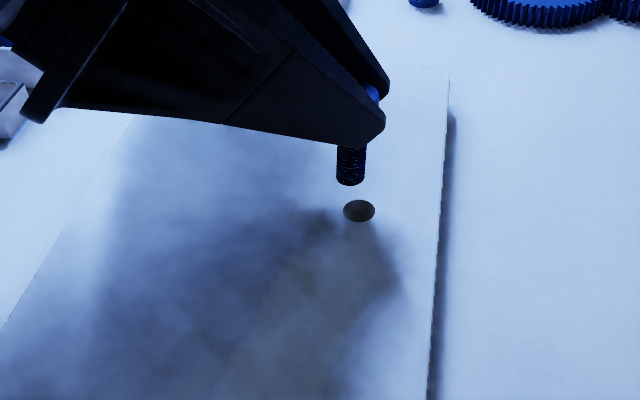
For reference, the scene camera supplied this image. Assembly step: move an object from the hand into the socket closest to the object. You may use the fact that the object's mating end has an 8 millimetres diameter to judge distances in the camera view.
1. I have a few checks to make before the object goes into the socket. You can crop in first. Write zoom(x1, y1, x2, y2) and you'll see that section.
zoom(300, 120, 410, 230)
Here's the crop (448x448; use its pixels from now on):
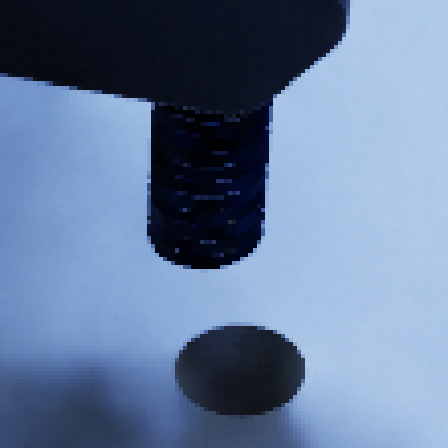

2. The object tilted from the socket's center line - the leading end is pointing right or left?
left

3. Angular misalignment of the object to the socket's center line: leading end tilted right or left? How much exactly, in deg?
2.8 degrees left

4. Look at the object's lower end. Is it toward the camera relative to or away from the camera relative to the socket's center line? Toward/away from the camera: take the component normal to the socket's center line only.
away

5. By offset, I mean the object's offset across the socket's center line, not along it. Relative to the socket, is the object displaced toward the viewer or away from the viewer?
Away from the viewer

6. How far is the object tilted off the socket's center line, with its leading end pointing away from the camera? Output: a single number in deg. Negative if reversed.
-0.2
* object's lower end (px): [204, 233]
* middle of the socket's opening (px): [240, 368]
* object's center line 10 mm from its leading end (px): [210, 121]
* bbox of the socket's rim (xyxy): [176, 324, 304, 414]
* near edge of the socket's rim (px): [241, 415]
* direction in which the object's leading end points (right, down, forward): [-0.01, 0.72, 0.69]
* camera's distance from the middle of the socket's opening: 19.3 cm
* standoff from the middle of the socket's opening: 8.6 mm
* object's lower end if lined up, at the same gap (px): [240, 278]
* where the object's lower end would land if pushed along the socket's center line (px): [205, 323]
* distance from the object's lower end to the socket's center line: 5.3 mm
